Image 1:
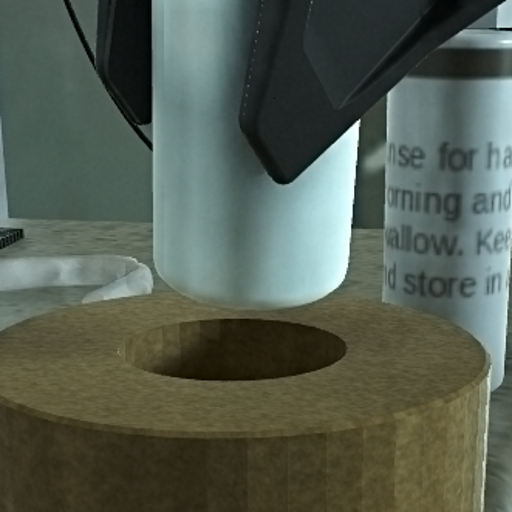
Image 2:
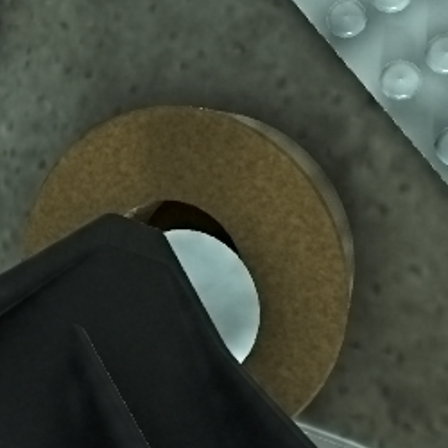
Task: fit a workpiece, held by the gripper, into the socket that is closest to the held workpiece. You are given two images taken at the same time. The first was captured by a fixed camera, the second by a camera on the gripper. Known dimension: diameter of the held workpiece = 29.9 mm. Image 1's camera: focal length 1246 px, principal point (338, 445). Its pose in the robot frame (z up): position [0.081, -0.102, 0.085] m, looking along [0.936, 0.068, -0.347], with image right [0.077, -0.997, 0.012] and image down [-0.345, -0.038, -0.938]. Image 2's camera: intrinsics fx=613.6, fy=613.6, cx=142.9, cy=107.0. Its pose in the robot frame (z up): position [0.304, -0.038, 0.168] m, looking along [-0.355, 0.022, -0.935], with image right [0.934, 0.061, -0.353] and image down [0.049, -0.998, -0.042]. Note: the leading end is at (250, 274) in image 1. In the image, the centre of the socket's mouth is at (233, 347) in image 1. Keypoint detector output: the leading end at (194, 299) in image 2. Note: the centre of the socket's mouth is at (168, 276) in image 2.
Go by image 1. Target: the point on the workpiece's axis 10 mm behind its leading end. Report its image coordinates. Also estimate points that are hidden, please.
(252, 213)

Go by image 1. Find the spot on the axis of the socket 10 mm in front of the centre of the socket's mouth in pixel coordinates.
(232, 282)

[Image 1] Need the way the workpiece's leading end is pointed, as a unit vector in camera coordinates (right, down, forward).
[-0.07, 0.86, 0.51]

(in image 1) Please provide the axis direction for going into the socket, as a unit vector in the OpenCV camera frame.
[-0.01, 0.94, 0.35]

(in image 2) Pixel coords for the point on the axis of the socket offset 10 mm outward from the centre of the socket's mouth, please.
(154, 286)

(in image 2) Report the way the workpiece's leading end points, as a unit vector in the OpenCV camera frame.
[0.52, -0.02, 0.86]

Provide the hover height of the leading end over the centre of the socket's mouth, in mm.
9.3

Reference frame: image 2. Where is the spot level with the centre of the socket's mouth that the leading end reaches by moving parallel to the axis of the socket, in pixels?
(206, 288)

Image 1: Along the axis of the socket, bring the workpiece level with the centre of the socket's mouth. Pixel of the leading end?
(251, 332)

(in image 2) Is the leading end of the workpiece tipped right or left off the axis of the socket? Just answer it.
Right

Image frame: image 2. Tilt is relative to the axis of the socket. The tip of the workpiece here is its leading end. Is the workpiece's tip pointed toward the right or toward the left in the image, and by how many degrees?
Toward the right, 10°

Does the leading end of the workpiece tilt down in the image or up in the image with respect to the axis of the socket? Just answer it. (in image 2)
Up

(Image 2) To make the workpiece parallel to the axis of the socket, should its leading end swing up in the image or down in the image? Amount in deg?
4° down

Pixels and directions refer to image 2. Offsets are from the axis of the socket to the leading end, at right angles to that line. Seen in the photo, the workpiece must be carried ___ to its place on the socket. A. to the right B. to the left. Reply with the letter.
B

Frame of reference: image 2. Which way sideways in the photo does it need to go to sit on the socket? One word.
left

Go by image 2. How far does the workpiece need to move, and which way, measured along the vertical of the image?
2.0 mm toward the top
